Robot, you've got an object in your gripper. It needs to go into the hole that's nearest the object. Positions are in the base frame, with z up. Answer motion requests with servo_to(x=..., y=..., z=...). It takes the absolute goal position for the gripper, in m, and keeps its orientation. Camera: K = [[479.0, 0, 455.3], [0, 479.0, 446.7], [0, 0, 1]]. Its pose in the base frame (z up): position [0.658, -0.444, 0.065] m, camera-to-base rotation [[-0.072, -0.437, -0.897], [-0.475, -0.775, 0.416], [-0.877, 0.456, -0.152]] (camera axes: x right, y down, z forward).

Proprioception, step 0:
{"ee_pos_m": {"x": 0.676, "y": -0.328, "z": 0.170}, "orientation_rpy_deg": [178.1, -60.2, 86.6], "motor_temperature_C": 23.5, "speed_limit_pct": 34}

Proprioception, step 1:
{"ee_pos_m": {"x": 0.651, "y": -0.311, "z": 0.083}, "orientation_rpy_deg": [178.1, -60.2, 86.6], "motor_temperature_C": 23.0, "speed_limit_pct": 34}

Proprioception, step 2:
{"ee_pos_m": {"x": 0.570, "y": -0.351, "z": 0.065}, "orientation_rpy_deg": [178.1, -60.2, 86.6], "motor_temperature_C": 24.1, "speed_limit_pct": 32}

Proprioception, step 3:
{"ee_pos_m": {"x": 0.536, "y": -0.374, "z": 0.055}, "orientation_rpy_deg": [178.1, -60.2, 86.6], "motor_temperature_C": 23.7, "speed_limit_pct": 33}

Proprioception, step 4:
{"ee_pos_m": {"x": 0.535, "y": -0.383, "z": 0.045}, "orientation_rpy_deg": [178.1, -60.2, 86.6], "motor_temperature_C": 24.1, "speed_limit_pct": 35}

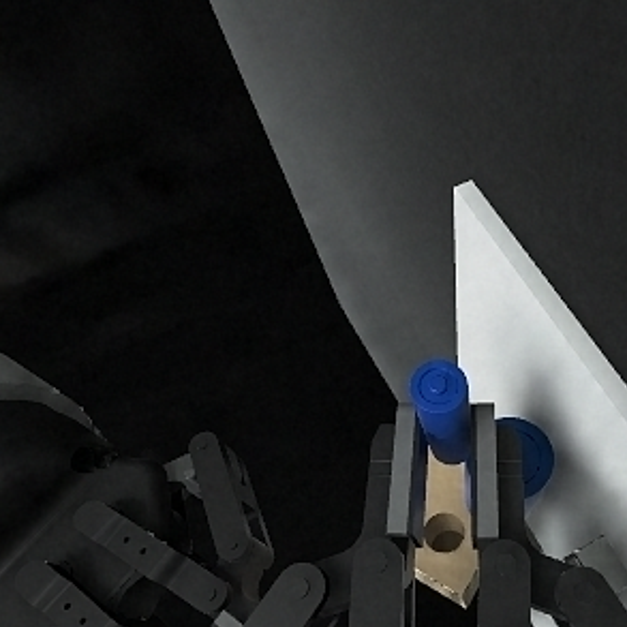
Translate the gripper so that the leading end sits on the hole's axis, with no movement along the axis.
servo_to(x=0.535, y=-0.386, z=0.057)
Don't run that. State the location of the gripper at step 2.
{"x": 0.570, "y": -0.351, "z": 0.065}
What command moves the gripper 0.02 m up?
servo_to(x=0.535, y=-0.383, z=0.065)
